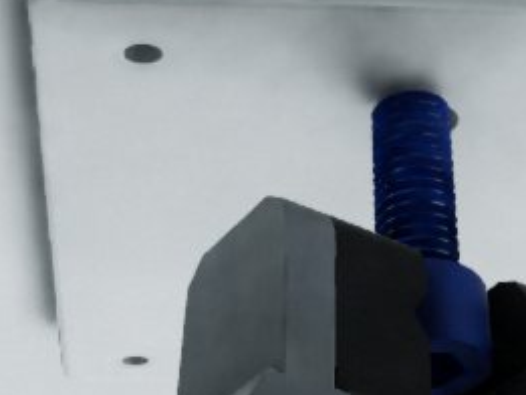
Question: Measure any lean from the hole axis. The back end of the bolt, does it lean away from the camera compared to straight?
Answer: No

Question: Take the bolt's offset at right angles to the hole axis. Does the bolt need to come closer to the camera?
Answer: No.

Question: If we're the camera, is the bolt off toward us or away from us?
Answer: toward us

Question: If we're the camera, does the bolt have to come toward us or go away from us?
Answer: away from us
